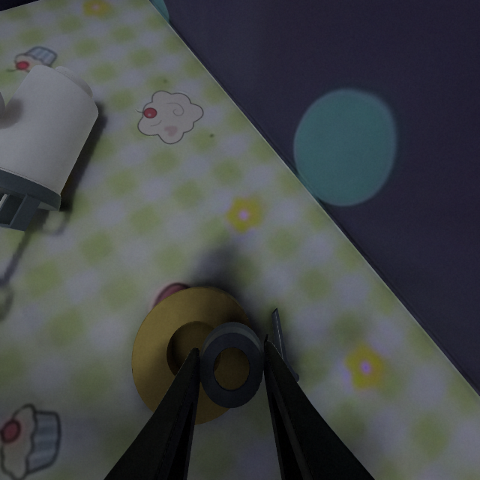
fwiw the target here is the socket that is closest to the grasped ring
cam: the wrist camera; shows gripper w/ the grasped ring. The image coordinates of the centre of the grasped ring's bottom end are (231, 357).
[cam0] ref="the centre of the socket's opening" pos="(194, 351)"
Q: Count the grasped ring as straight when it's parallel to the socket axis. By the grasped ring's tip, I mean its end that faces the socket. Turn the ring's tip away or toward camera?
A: toward
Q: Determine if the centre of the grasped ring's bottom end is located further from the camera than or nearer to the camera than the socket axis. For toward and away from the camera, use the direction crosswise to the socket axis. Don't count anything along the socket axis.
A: Nearer
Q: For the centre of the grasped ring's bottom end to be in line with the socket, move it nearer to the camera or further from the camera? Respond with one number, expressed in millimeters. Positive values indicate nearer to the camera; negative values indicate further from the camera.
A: -10
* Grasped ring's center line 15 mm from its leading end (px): (231, 368)
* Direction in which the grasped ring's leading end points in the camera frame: [-0.04, 0.32, 0.95]
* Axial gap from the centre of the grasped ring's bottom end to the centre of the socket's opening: 21 mm
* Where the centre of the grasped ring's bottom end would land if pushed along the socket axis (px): (231, 342)
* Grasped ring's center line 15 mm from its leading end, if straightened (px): (232, 371)
